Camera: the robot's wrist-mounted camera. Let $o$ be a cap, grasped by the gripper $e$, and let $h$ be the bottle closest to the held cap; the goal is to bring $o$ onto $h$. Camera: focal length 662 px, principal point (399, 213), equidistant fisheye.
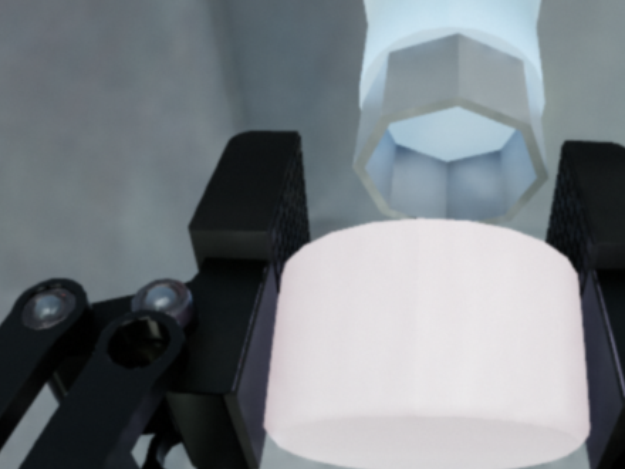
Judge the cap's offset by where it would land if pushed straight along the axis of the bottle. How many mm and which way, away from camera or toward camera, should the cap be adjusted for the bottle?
3.9 mm away from the camera.

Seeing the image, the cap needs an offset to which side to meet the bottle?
The right

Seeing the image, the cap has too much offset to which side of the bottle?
The left

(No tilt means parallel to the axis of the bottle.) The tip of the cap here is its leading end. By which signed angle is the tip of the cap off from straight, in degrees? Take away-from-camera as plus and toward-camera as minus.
-9°

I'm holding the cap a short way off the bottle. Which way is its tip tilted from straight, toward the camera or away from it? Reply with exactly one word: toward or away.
toward
